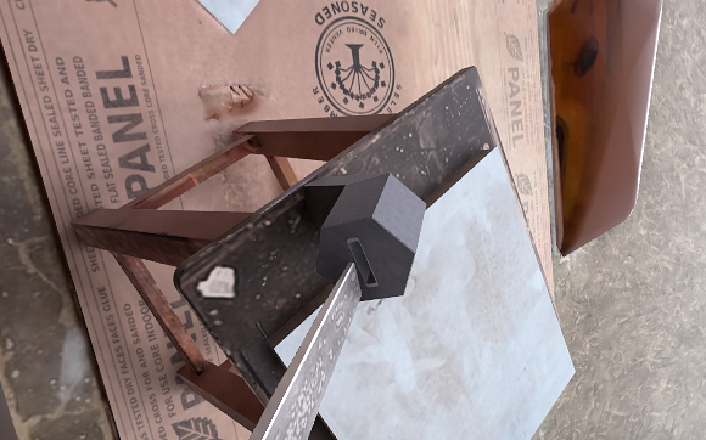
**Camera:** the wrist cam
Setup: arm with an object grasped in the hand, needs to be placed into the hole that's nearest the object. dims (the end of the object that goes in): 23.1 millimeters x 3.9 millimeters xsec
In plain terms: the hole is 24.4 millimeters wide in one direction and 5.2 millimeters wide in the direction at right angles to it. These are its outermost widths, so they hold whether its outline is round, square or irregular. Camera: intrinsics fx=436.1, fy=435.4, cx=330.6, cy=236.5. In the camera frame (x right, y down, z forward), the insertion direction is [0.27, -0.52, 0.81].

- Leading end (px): (355, 278)
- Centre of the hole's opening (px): (362, 263)
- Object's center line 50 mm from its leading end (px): (317, 361)
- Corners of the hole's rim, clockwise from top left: (348, 242), (358, 240), (376, 282), (366, 284)
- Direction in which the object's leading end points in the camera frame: [0.33, -0.56, 0.76]
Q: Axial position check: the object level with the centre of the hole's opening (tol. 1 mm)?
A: No
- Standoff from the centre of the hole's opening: 5.2 mm
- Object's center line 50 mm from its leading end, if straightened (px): (324, 358)
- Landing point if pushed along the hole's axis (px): (357, 272)
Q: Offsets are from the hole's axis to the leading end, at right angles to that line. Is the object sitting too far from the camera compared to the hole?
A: Yes
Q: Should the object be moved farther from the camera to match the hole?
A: No
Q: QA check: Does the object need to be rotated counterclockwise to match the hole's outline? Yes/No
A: Yes
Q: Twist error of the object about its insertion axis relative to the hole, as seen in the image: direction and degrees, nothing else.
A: clockwise 11.0°
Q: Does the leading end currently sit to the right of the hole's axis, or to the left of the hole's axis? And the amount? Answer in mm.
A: Left, 0.7 mm
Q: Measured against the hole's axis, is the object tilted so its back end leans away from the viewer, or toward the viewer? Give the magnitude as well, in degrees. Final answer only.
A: Away, 4.0°
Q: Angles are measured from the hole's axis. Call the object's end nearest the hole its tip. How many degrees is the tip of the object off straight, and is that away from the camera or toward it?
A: 4.0°, toward the camera
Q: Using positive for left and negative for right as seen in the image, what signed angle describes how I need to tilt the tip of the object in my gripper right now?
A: 2.5°
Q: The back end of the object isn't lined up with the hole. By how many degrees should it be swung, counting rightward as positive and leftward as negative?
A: +2.5°
